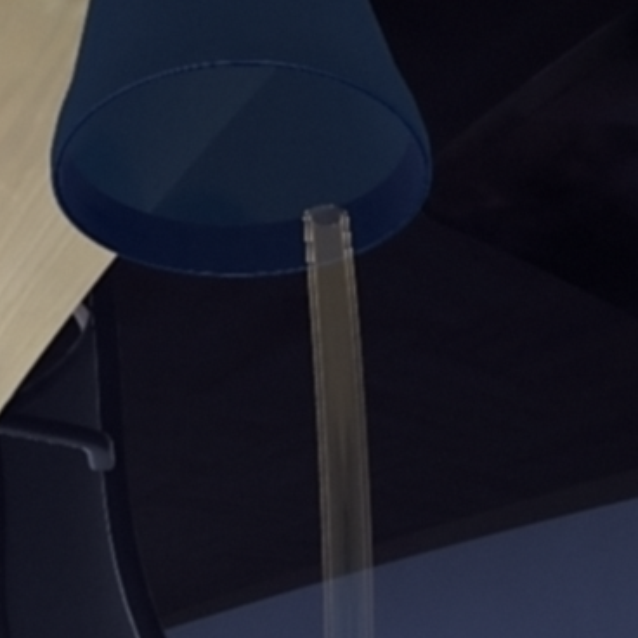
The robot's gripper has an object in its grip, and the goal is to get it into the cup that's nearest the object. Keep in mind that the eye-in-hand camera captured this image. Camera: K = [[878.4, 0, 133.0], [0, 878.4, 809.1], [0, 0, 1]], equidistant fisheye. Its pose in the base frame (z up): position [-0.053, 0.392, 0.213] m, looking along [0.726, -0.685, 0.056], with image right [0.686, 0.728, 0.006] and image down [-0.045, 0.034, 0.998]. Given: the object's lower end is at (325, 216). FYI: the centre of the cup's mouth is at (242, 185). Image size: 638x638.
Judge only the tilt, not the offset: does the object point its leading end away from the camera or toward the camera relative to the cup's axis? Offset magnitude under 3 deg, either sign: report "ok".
ok

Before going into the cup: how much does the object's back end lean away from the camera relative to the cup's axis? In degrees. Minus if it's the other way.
0

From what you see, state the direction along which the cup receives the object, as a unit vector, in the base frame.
[0.00, 0.00, -1.00]

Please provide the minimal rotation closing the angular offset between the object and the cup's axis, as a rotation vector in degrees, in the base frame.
[-1, 0, 0]

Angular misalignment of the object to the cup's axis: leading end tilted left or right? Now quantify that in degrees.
right, 1 deg

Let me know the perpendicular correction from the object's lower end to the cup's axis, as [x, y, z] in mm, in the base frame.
[-8.3, -15.7, 0.0]

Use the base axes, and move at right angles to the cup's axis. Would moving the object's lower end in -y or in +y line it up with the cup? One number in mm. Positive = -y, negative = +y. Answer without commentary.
+15.7
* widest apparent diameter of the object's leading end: 44 px
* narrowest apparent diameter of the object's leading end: 23 px
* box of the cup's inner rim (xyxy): [59, 66, 424, 274]
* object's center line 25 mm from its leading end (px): (334, 310)
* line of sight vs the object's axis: 55 deg
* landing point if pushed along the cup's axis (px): (321, 179)
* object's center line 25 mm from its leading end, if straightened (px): (335, 310)
